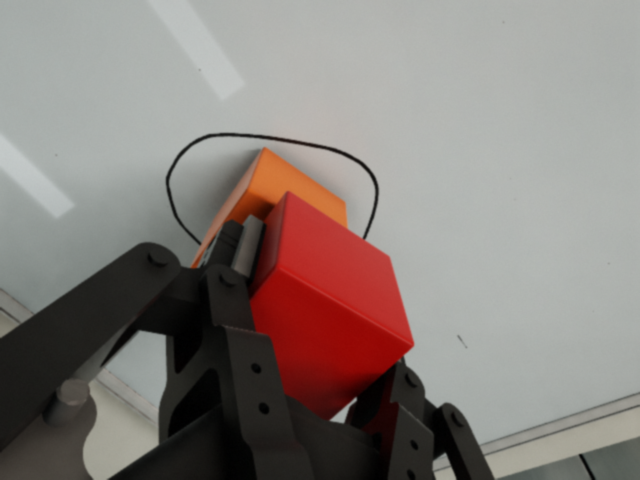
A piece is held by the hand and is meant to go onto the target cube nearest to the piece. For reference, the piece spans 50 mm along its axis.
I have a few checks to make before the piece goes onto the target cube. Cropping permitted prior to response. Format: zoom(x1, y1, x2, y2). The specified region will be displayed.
zoom(110, 80, 500, 470)
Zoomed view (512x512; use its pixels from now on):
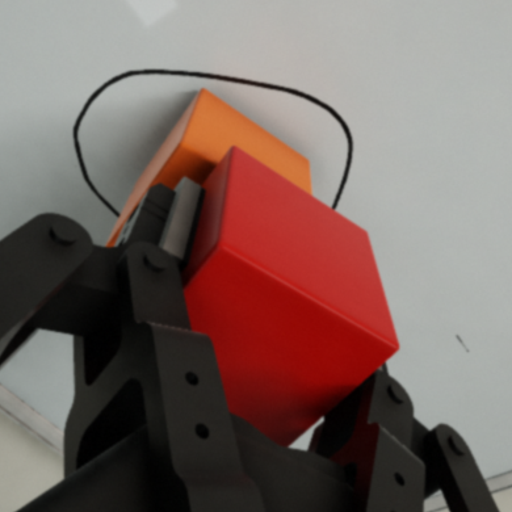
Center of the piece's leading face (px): [255, 246]
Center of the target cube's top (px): [206, 243]
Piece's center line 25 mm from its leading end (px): [253, 298]
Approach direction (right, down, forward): [0.02, -0.52, 0.85]
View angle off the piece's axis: 34°
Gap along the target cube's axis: 4 mm
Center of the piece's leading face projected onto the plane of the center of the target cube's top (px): [255, 239]
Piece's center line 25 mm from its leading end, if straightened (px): [250, 299]
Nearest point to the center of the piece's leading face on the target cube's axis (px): [205, 250]
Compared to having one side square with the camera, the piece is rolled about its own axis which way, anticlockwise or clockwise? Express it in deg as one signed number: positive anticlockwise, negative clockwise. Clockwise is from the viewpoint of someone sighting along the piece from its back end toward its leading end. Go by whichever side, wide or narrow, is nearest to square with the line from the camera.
-33
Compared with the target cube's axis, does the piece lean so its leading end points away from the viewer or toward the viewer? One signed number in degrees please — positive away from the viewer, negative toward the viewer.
1
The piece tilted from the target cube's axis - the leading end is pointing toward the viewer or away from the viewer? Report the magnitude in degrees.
1° away
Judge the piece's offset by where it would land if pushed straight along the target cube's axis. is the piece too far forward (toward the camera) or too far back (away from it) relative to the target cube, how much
too far forward, 4 mm
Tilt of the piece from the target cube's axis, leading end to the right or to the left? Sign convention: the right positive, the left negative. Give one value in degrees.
-1
